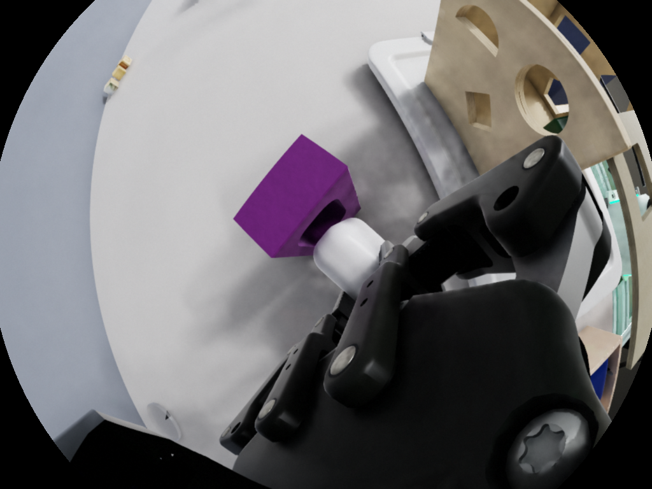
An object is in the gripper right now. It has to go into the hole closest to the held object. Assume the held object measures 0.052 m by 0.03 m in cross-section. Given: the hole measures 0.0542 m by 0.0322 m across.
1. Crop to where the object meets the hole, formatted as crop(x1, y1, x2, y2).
crop(280, 180, 400, 300)
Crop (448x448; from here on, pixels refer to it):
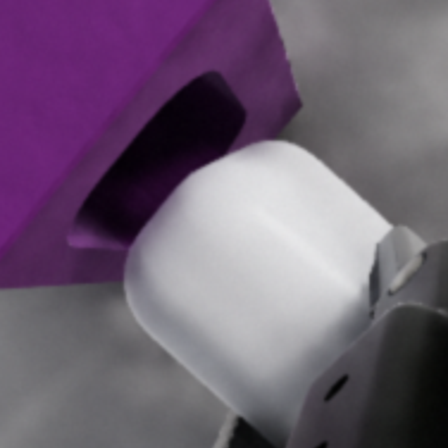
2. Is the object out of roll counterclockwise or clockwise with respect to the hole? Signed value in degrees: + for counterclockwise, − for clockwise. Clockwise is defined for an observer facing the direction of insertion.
13
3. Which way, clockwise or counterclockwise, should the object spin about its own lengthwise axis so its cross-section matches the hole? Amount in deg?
13° clockwise
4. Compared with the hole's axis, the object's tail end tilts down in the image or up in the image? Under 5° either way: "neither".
neither
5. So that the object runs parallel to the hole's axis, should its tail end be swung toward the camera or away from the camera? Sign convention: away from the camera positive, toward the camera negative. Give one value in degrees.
-5
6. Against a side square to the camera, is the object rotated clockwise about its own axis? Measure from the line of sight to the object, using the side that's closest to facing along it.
No
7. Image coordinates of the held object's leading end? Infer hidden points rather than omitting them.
(188, 191)
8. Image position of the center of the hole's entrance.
(168, 171)
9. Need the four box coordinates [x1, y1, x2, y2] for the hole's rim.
[68, 70, 245, 249]
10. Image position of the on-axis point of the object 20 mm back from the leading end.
(282, 274)
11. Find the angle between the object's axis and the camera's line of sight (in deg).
84
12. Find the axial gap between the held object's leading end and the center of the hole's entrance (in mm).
4.0
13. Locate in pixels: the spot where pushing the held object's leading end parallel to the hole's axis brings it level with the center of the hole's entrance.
(170, 175)
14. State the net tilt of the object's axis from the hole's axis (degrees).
5
